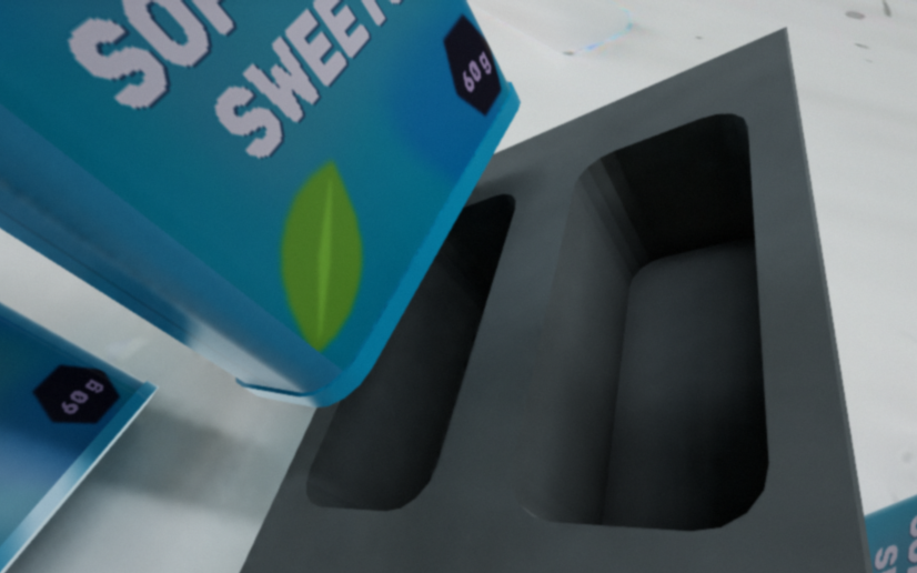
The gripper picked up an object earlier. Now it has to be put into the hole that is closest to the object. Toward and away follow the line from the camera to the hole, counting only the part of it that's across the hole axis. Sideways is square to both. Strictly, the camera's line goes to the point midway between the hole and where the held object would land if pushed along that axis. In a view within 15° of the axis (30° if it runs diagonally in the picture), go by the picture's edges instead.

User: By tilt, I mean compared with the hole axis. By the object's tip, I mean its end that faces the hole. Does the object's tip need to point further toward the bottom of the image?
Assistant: No
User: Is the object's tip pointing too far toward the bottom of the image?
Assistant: Yes
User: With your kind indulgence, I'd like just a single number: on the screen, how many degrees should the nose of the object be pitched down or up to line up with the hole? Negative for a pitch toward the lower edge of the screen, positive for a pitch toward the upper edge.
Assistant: +2.4°
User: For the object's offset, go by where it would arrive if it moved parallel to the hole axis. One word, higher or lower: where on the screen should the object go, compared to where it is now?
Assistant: lower
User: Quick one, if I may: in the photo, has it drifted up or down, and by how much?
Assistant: Up, 12 mm
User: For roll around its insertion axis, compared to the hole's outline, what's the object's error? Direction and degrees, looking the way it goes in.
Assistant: Clockwise 10.0°
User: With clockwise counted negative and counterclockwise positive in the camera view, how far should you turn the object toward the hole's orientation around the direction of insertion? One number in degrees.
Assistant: +10.0°
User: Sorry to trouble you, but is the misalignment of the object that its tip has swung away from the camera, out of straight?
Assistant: Yes
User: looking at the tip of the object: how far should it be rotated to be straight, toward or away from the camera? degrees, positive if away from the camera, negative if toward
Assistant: -2.7°
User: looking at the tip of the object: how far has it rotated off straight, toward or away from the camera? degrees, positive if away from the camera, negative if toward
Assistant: +2.7°
